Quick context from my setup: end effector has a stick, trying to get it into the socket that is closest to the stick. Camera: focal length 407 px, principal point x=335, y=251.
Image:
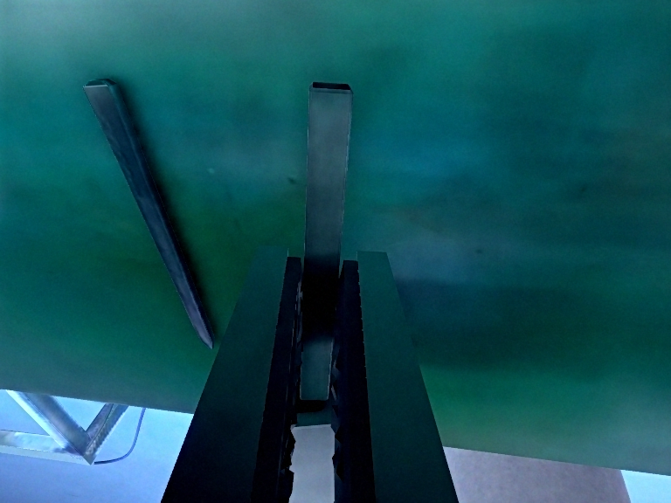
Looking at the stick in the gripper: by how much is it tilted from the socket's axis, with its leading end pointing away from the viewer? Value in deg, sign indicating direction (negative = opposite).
-3

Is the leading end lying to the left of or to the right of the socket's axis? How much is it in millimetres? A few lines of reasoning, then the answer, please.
Leading end at x=314, y=389, socket at x=304, y=394
Gap along the axis ≈ 1.1 mm
Pushed straight in, it lands at x=314, y=392
Its miss has a component of 10.0 px to the right
Scale that way ≈ 5.49 px/mm
Offset = 10.0 / 5.49 = 1.8 mm
Answer: 1.8 mm right

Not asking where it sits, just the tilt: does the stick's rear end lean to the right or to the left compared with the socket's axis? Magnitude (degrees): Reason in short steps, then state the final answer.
Leading end at x=314, y=389
50 mm back along its center line: x=330, y=102
If it were straight, that would be at x=248, y=116
The difference has a component of 85.3 px to the right
At about 8.58 px/mm, that's 85.3 / 8.58 = 9.9 mm
Its rear end leans asin(9.9 / 50) = 11° that way, so its leading end points to the left
Answer: 11° right

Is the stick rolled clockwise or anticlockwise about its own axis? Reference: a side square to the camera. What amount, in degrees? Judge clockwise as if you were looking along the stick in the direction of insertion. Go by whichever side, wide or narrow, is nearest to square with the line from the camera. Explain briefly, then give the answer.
Across its leading end, its midline runs from x=300, y=389 to x=328, y=389
Square to the camera, that would run from x=300, y=388 to x=328, y=389
So it's rolled about 2° anticlockwise
Answer: 2° anticlockwise

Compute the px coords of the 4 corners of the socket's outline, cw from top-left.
x=290, y=381, x=320, y=378, x=320, y=407, x=288, y=410

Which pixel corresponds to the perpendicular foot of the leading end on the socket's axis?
x=304, y=390
